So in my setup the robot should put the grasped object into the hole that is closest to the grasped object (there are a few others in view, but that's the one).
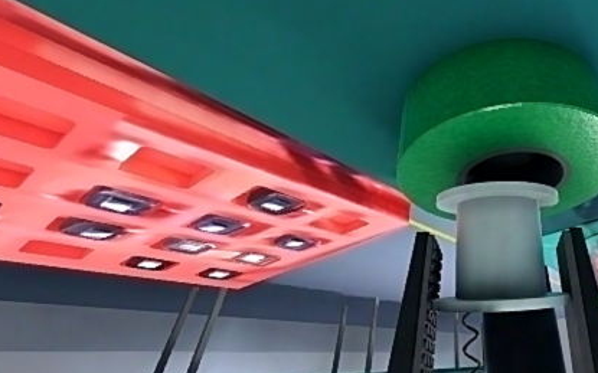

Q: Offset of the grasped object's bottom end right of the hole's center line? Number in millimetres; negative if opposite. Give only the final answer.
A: -8
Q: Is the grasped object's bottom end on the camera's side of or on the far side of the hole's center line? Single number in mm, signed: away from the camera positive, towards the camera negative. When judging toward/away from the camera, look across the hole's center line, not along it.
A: -23
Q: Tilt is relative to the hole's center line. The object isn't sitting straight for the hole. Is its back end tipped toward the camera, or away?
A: Away
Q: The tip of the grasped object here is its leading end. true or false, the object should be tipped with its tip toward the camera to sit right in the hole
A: false
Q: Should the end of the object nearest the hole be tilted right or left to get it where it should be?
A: left
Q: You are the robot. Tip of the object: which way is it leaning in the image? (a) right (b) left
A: a
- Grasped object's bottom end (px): (497,197)
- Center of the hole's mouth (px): (513,180)
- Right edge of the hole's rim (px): (563,174)
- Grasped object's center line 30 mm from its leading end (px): (500,276)
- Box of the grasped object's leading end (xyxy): [436, 181, 557, 209]
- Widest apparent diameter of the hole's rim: 101 px
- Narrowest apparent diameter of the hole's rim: 49 px
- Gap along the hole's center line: 20 mm
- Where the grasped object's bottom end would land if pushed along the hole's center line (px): (493,158)
